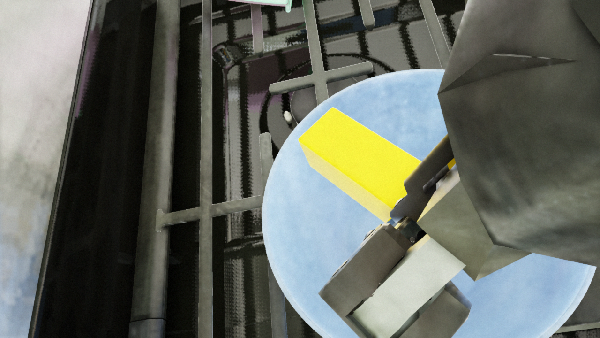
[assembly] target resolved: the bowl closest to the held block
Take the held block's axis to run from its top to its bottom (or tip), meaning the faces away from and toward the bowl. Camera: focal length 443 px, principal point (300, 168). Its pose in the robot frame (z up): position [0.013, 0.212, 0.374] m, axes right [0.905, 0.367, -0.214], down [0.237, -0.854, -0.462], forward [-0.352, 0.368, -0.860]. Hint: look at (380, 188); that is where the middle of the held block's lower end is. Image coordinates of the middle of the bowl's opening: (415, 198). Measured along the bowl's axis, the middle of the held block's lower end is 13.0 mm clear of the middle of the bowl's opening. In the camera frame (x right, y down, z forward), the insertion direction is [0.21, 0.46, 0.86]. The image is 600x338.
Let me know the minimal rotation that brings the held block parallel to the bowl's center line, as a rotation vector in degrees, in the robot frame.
[4, 5, 0]
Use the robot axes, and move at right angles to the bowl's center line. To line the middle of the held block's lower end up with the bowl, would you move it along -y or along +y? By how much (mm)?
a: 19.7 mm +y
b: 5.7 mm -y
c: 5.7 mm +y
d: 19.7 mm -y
c
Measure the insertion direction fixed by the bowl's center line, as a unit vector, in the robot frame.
[0.00, 0.00, -1.00]
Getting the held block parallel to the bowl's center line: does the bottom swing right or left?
left
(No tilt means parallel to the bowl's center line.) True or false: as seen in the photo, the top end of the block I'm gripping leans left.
True
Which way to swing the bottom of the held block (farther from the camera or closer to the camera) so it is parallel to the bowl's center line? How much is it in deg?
farther, 6°
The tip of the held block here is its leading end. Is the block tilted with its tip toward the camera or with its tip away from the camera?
It's tilted 6° with its tip toward the camera.
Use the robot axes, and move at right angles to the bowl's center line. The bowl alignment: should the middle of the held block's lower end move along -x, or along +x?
+x
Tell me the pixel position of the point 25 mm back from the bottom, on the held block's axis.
(373, 161)
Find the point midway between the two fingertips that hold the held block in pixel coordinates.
(425, 217)
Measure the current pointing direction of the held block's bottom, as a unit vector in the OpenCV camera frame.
[0.27, 0.54, 0.80]
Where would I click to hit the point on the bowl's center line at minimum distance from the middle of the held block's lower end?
(415, 187)
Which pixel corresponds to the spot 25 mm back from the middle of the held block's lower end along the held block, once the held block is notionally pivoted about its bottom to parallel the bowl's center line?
(377, 165)
